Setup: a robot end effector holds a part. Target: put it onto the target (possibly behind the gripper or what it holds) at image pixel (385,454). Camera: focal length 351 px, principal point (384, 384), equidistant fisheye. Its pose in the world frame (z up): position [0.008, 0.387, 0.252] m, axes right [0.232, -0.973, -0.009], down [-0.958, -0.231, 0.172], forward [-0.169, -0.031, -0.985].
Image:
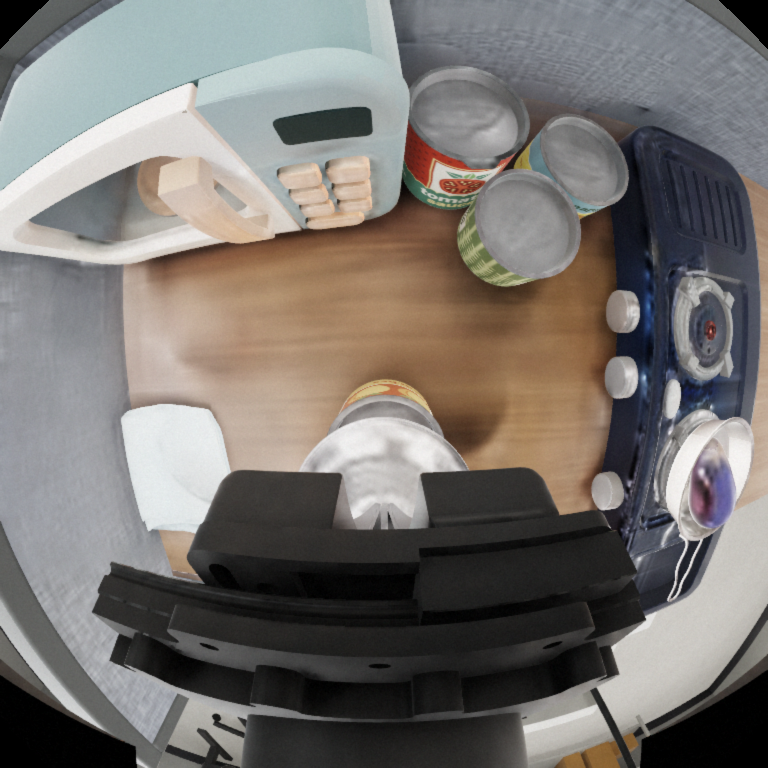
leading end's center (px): (385, 510)
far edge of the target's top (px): (384, 508)
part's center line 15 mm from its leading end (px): (385, 520)
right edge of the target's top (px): (446, 454)
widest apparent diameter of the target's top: 122 px
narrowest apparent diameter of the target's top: 113 px
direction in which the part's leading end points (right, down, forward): [-0.01, 0.07, 1.00]
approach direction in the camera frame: [0.01, -0.17, 0.99]
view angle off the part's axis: 17°
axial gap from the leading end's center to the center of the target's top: 18 mm
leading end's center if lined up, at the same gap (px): (384, 468)
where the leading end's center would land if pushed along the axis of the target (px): (385, 494)
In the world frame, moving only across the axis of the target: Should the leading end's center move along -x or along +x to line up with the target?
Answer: +x
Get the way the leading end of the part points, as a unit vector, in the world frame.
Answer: [-0.23, -0.04, -0.97]
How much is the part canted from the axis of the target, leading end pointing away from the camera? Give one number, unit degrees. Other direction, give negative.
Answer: 14
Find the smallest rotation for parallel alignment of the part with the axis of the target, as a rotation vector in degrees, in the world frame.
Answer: [2, -13, 0]
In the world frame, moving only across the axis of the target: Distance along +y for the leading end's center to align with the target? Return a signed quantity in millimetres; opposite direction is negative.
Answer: 6
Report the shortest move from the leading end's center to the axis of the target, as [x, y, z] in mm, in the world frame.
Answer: [23.2, 5.8, 0.0]
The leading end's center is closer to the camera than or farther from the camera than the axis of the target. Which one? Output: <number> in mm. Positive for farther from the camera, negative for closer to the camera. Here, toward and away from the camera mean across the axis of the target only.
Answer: 24
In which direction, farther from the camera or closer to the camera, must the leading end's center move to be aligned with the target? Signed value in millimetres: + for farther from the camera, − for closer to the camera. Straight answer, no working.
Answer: -24
